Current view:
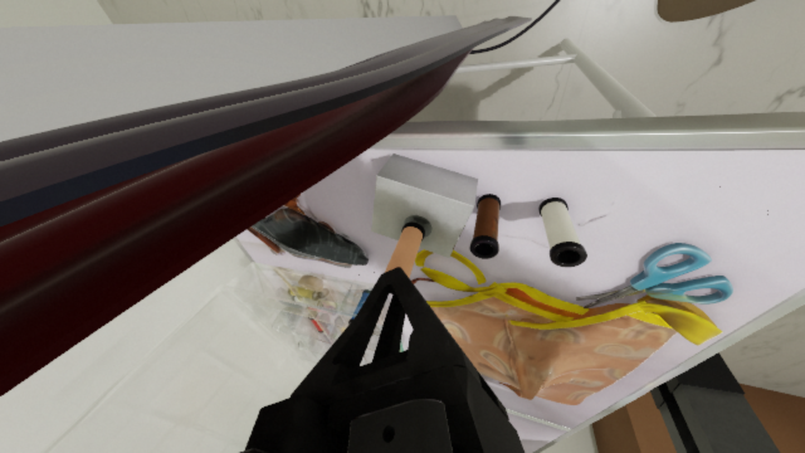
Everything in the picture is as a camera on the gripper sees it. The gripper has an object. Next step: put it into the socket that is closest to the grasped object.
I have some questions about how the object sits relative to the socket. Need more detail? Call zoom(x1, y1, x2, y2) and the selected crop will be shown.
zoom(350, 180, 480, 310)
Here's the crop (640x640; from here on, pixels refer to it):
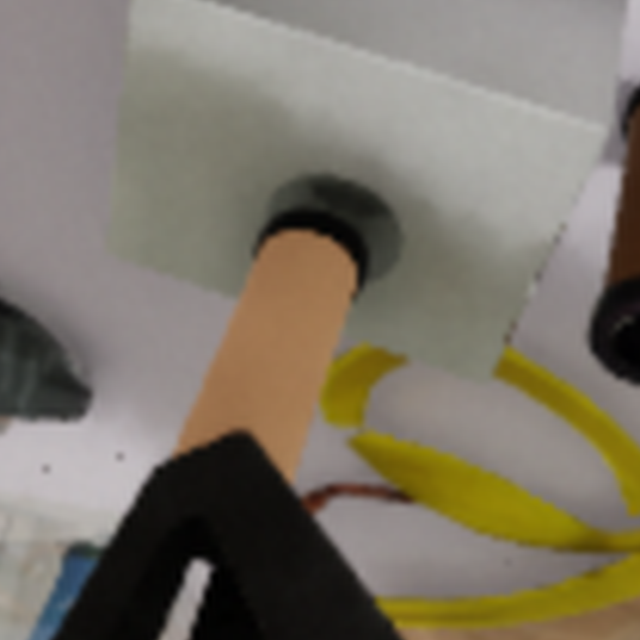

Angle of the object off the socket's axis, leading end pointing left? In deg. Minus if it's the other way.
1

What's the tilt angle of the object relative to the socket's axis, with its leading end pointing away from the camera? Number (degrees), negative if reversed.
0

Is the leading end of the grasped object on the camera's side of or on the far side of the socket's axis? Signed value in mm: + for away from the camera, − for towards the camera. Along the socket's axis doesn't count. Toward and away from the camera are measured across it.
5

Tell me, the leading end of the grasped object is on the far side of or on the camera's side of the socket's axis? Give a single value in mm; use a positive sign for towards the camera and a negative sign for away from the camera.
-5

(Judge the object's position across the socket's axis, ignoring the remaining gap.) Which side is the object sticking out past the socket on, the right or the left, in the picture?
left
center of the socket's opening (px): [332, 232]
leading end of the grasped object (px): [315, 250]
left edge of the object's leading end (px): [261, 229]
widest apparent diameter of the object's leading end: 114 px
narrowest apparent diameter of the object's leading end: 82 px
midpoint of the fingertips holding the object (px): [235, 496]
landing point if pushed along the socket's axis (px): [315, 248]
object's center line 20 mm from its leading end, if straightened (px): [281, 337]
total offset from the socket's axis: 5 mm
